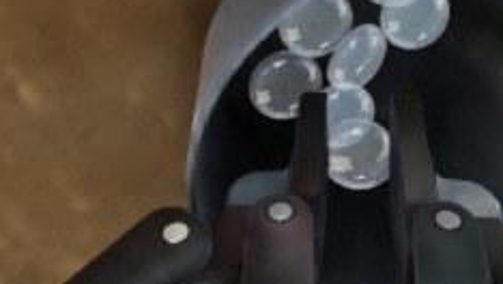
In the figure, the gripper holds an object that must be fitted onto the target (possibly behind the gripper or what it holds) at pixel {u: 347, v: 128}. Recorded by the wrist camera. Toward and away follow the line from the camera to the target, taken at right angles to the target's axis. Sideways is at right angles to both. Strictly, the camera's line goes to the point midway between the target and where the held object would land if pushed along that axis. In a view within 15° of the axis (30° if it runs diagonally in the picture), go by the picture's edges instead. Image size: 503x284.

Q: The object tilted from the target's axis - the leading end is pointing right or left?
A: right
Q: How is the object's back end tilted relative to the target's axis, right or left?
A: left
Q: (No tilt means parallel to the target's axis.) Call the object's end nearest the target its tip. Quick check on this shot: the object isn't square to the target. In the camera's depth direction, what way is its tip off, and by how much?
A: Away from the camera, 10.9°
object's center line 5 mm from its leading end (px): (358, 158)
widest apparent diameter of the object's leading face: 71 px
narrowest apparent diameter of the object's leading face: 59 px
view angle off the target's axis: 43.7 degrees
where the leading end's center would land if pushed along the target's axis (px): (348, 127)
